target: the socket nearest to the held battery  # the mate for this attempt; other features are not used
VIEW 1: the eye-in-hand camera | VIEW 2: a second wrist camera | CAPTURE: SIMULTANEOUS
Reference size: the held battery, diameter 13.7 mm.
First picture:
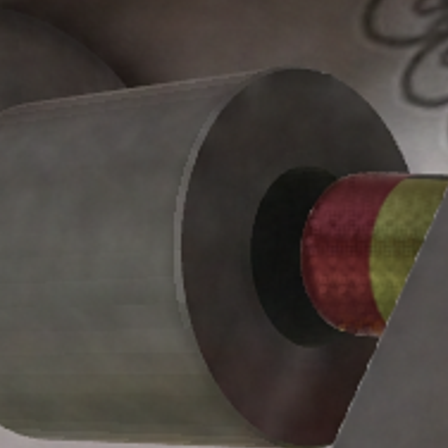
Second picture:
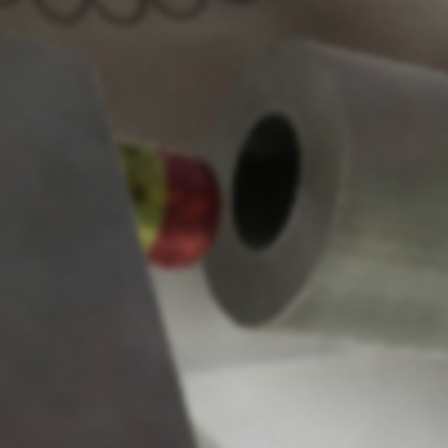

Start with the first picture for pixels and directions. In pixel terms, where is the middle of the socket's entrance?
(311, 256)

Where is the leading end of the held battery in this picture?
(331, 251)

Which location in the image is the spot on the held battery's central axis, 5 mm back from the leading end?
(378, 254)

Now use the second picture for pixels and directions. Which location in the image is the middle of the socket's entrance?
(264, 180)

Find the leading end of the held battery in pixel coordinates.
(203, 216)

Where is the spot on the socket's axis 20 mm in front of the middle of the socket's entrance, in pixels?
(110, 151)

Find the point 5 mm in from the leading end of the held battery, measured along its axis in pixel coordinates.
(167, 209)

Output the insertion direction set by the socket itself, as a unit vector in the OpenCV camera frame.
[0.90, 0.22, 0.38]

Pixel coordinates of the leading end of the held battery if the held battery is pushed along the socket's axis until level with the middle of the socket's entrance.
(254, 225)

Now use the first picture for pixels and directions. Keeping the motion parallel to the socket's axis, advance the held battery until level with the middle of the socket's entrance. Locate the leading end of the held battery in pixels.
(271, 255)

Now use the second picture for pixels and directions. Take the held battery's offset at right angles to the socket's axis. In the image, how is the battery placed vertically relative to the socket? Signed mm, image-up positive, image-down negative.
-5.4 mm

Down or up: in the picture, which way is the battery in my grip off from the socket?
down

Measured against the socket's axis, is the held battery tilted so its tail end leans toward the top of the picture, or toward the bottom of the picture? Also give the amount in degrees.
up, 1°

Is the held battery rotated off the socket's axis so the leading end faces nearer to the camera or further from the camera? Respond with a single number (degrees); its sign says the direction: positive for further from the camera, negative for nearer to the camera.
5

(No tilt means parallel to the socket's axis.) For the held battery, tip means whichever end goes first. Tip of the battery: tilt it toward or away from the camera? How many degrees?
Toward, 5°

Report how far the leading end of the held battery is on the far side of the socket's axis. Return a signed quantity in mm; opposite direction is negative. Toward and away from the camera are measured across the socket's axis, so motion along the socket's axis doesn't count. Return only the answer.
0.6

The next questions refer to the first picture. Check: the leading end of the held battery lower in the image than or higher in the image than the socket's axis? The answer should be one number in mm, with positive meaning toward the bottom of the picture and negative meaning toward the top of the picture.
-0.3

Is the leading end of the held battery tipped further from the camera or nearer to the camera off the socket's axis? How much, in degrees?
nearer, 1°

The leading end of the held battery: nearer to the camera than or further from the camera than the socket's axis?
nearer

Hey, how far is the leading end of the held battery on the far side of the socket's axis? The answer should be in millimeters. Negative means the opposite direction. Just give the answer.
-5.4
